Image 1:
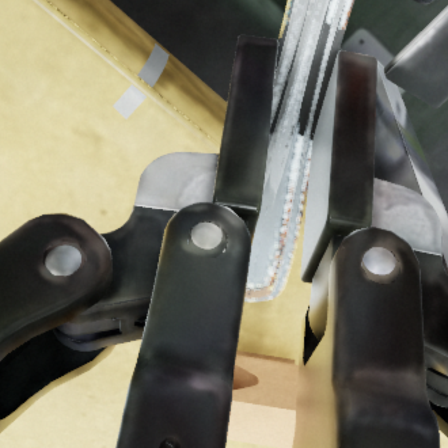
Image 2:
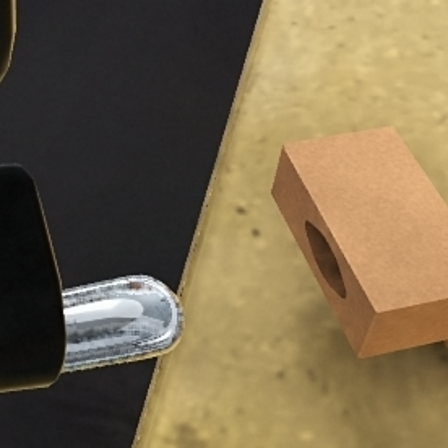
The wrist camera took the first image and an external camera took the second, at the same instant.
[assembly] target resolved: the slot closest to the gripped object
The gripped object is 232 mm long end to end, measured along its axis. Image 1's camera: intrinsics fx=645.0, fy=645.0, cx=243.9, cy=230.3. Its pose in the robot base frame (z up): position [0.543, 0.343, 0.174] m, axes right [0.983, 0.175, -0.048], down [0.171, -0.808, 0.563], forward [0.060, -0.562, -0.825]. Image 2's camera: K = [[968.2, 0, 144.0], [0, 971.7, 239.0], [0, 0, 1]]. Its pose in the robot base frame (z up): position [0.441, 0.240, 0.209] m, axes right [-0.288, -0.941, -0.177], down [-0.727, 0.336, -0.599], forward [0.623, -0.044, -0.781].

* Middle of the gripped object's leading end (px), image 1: (241, 298)
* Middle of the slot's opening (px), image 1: (223, 375)
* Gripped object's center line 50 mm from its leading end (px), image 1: (276, 170)
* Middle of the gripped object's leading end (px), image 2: (182, 307)
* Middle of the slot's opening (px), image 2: (324, 258)
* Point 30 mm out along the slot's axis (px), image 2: (193, 283)
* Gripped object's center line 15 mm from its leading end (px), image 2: (114, 320)
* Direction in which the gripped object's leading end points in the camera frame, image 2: [0.95, -0.17, 0.25]
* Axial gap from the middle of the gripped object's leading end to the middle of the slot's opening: 3.2 cm
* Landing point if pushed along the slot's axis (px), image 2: (318, 280)
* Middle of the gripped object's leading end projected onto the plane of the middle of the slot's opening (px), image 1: (225, 355)

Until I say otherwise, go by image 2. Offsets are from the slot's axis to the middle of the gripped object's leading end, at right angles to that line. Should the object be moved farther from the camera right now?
No

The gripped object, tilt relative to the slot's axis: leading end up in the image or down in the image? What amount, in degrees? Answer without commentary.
0 degrees
